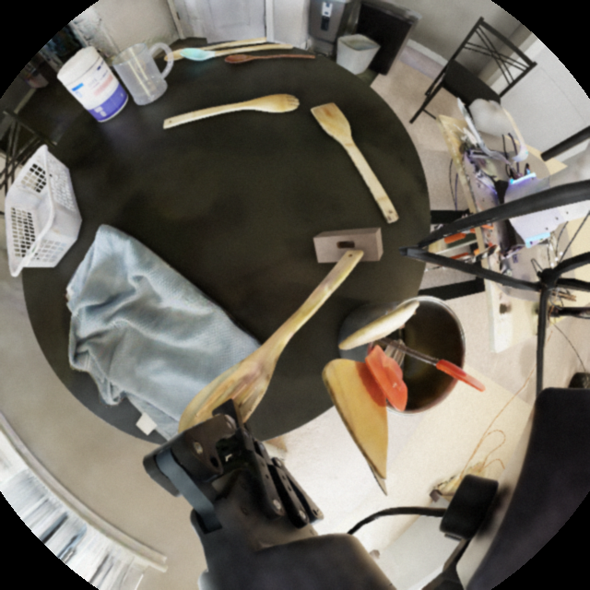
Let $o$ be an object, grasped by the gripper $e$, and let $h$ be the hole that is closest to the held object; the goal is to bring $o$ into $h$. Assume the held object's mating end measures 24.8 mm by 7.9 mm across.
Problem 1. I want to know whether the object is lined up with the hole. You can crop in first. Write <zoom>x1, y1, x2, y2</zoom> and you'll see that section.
<zoom>310, 210, 410, 310</zoom>
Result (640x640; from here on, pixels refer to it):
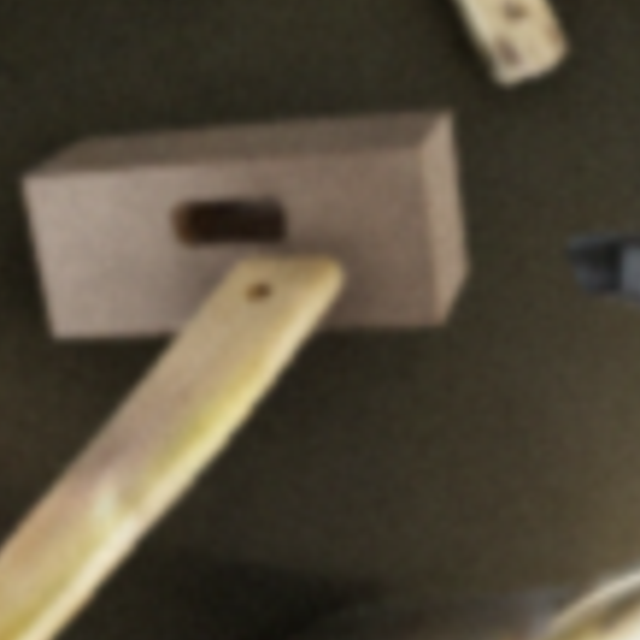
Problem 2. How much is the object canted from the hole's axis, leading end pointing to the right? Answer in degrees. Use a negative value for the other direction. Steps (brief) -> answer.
Leading end at (295, 268)
50 mm back along its center line: (193, 388)
If it were straight, that would be at (227, 348)
The difference has a component of 33.5 px to the left
At about 5.03 px/mm, that's 33.5 / 5.03 = 6.7 mm
Its back end leans asin(6.7 / 50) = 8° that way, so its leading end points to the right
So: 8
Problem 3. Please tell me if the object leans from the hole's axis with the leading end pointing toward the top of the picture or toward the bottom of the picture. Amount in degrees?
12° up
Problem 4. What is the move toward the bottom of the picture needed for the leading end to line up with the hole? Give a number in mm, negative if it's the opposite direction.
-6.2
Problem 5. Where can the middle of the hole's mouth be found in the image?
(228, 222)
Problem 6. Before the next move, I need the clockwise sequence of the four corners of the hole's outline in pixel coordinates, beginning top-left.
(168, 204), (283, 196), (289, 241), (175, 247)
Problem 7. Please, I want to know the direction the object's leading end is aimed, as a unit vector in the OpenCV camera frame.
[0.57, -0.58, 0.58]
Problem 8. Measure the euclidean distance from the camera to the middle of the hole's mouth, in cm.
34.8 cm
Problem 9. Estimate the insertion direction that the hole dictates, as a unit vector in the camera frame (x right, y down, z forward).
[0.47, -0.45, 0.76]
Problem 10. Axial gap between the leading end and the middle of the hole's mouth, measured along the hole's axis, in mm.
Can't tell exactly at this size: roughly 0 to 33 mm. A closer look would settle it.
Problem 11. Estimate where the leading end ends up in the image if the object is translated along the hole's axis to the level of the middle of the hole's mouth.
(300, 263)
